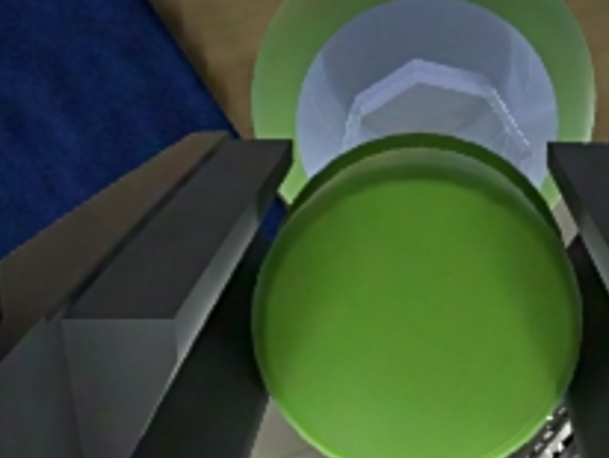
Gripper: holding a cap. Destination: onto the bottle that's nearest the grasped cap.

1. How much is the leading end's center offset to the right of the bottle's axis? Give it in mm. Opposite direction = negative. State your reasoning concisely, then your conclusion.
Leading end at [419, 280], bottle at [433, 170]
Gap along the axis ≈ 24.5 mm
Pushed straight on, it lands at [416, 223]
Its miss has a component of 17.4 px to the left
Scale that way ≈ 7.46 px/mm
Offset = 17.4 / 7.46 = 2.3 mm
Answer: -2.3

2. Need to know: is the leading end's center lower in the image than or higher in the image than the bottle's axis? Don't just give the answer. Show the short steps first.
Leading end at [419, 280], bottle at [433, 170]
Gap along the axis ≈ 24.5 mm
Pushed straight on, it lands at [416, 223]
Its miss has a component of 52.1 px toward the bottom of the picture
Scale that way ≈ 7.21 px/mm
Offset = 52.1 / 7.21 = 7.2 mm
Answer: Lower

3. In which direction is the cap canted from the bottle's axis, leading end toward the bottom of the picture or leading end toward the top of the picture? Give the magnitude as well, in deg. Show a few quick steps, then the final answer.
Leading end at [419, 280]
20 mm back along its center line: [416, 325]
If it were straight, that would be at [422, 350]
The difference has a component of 24.0 px toward the top of the picture
At about 10.18 px/mm, that's 24.0 / 10.18 = 2.4 mm
Its back end leans asin(2.4 / 20) = 7° that way, so its leading end points toward the bottom of the picture
Answer: 7° down

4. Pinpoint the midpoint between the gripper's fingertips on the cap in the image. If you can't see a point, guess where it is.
[419, 228]

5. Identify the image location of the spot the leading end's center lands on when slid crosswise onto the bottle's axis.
[439, 217]
